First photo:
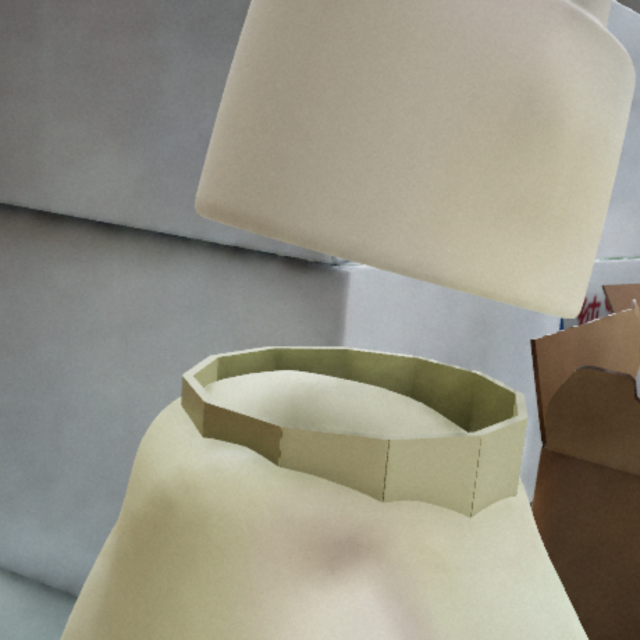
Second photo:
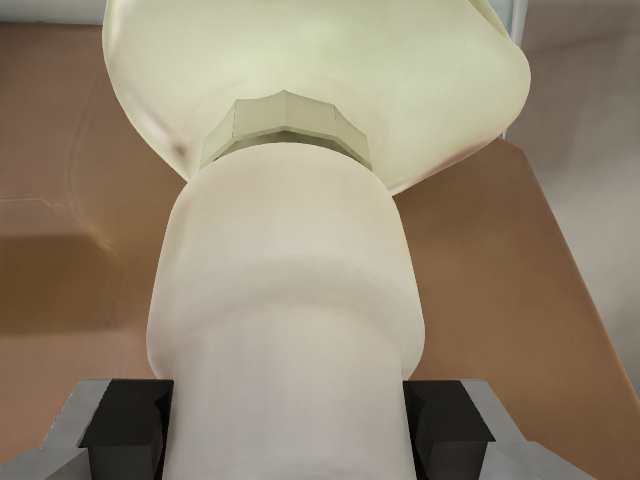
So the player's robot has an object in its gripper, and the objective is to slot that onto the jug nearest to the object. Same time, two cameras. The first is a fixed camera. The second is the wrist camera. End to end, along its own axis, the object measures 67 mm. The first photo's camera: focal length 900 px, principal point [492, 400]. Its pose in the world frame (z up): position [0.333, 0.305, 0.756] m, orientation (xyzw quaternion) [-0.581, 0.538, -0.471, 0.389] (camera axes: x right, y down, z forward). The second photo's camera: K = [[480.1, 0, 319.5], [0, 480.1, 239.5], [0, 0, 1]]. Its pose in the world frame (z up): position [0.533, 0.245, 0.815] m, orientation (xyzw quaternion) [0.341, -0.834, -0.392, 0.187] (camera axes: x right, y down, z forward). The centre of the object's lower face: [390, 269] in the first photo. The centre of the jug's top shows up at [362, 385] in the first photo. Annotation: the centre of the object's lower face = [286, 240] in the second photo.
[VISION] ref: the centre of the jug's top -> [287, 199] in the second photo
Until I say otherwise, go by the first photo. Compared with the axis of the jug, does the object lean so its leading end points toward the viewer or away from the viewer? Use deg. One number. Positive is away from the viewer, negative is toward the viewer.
-7

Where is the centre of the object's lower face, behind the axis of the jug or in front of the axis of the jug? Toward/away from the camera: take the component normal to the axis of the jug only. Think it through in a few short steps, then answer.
The first photo: leading end at [390, 269], jug at [362, 385]
The second photo: leading end at [286, 240], jug at [287, 199]
Let g be the gap along the axis, d the offset away from the first photo's camera, and s the offset to the right in the first photo
s ≈ 2.5 mm
In the first photo it looks 17.6 mm out along the axis: 0.97 g + 0.25 d = 17.6
In the second photo it looks -0.2 mm across the axis (right is positive): -0.79 d + 0.62 s = -0.2
Solving: g = 17.6 mm, d = 2.2 mm
=> behind

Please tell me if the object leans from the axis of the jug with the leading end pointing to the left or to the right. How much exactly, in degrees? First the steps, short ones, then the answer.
Leading end at [390, 269]
30 mm back along its center line: [443, 68]
If it were straight, that would be at [411, 57]
The difference has a component of 33.6 px to the right
At about 7.05 px/mm, that's 33.6 / 7.05 = 4.8 mm
Its tail end leans asin(4.8 / 30) = 9° that way, so its leading end points to the left
=> left, 9°

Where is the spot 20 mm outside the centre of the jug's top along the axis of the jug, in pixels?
[374, 253]

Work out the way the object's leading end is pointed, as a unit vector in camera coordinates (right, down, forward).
[-0.27, 0.96, 0.12]

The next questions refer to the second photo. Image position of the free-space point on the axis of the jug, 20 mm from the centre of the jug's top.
[287, 256]

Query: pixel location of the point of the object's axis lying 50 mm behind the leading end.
[289, 425]

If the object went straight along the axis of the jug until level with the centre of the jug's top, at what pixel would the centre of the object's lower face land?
[286, 191]

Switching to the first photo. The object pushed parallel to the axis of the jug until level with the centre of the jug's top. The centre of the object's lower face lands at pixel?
[379, 383]
